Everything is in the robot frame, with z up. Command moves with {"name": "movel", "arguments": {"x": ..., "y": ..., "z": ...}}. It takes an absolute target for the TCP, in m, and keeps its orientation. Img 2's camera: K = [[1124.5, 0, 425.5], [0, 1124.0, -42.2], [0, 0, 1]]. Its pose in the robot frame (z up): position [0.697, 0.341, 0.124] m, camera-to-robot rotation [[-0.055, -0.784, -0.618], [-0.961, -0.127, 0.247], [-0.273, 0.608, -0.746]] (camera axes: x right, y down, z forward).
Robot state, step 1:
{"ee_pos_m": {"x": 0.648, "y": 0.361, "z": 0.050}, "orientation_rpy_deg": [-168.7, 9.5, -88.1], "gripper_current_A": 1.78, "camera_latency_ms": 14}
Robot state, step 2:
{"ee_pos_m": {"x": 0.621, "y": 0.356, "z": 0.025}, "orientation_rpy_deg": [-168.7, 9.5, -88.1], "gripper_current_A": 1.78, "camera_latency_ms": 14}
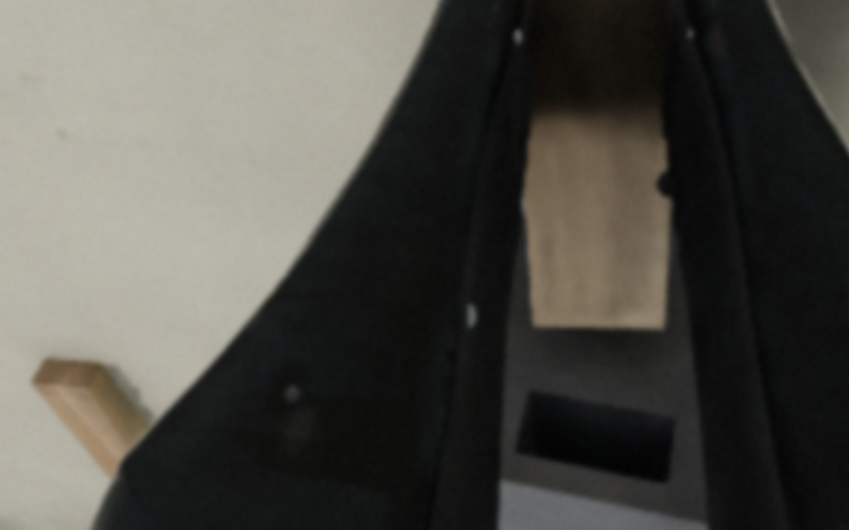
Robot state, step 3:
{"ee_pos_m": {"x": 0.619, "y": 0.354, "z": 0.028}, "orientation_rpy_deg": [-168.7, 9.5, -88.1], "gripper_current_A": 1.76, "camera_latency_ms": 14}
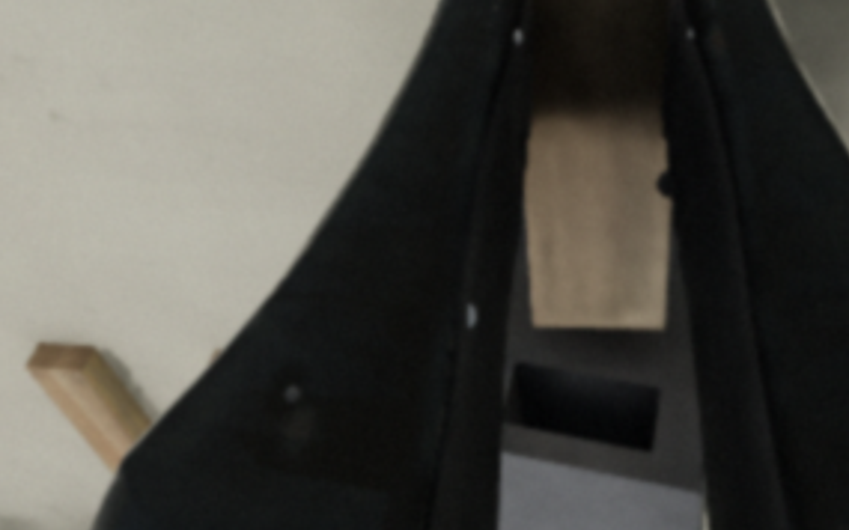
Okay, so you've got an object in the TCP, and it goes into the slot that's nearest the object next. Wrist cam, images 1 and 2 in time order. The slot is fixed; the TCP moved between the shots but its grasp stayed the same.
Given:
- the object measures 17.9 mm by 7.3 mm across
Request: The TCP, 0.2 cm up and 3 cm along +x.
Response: {"name": "movel", "arguments": {"x": 0.649, "y": 0.354, "z": 0.030}}
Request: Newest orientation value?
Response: [-168.7, 9.5, -88.1]
